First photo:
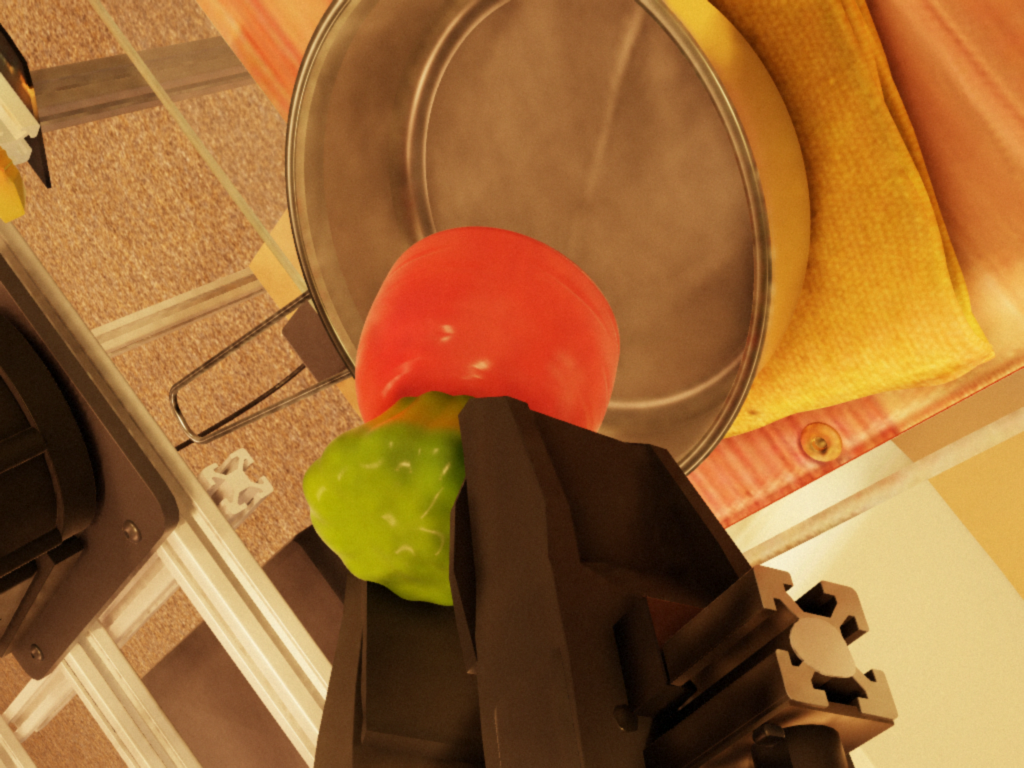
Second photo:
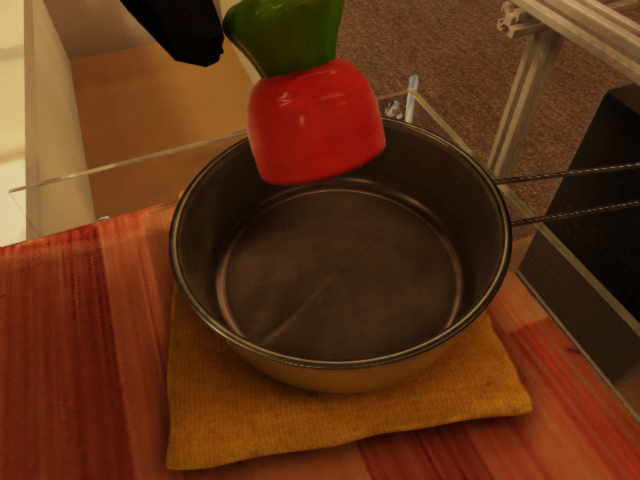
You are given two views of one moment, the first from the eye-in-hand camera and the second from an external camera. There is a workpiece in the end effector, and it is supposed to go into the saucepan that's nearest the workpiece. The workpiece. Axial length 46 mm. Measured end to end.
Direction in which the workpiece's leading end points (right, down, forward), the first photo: [0.21, -0.66, 0.72]
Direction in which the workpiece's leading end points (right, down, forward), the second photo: [0.25, 0.87, 0.43]
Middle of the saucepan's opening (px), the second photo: [338, 212]
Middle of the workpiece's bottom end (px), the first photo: [500, 326]

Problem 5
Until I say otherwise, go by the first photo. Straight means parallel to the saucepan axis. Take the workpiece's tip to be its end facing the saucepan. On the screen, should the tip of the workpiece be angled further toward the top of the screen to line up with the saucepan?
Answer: No

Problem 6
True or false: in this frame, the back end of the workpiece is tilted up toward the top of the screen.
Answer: False

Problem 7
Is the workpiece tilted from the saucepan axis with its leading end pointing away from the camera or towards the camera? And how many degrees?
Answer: Away, 11°
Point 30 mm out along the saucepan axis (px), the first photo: [370, 311]

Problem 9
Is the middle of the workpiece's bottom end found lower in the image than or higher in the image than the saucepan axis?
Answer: Lower

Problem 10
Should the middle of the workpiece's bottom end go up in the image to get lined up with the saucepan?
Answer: Yes
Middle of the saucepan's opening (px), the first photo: [497, 249]

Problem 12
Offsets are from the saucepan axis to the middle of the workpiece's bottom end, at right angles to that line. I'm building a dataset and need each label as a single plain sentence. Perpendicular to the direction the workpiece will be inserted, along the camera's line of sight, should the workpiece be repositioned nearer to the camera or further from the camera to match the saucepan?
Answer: It should be repositioned further from the camera.

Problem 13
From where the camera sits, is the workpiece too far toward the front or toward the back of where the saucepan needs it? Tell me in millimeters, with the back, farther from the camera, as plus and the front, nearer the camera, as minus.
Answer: -3.0 mm
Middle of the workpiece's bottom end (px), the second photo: [321, 160]
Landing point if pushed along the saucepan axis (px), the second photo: [321, 188]
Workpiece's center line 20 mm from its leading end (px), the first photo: [469, 415]
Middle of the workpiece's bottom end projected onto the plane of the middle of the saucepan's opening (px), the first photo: [541, 302]
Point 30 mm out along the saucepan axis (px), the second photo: [340, 126]
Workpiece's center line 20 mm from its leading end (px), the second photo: [302, 89]
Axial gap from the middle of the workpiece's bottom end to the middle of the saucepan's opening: 11.0 mm
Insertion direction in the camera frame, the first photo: [0.59, -0.38, 0.71]
